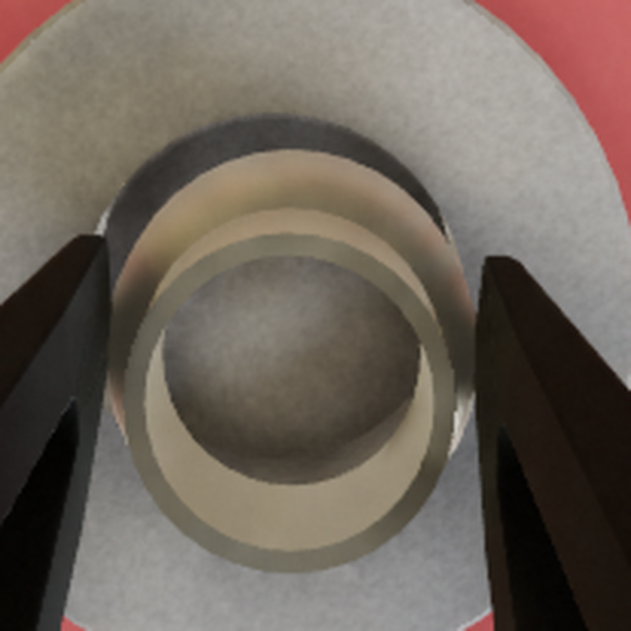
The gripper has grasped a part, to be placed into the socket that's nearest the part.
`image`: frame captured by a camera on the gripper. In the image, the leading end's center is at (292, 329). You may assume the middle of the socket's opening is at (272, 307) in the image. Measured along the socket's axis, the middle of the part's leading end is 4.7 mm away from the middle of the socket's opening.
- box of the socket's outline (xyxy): [80, 113, 465, 505]
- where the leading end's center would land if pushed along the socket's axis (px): (292, 314)
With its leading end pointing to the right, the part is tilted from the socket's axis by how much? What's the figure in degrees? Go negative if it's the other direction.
+1
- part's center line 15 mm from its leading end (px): (289, 388)
